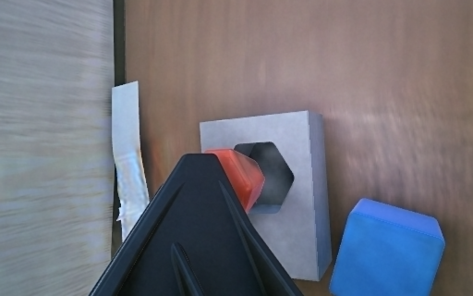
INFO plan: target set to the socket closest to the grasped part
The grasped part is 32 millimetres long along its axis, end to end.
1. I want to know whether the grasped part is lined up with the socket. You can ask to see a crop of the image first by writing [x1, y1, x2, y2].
[170, 100, 330, 260]
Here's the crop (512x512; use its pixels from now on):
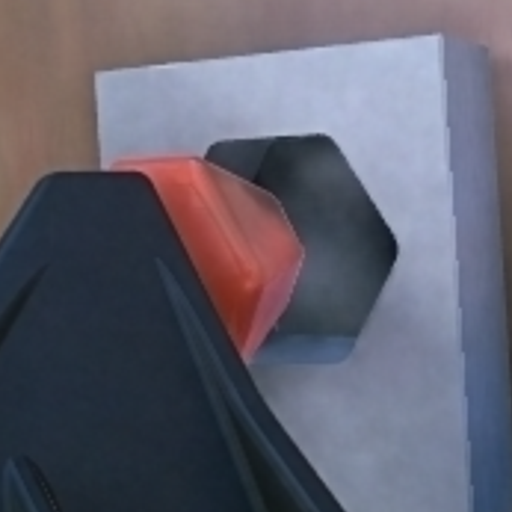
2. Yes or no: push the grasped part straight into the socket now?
No. Tilt the grasped part's tail end 21° towards the camera, pivoting on its leading end. Then push it straight in.
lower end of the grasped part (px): (257, 249)
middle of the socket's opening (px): (276, 250)
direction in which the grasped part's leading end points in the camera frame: [0.72, -0.12, 0.68]
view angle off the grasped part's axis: 46°
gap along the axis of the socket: 0.46 cm
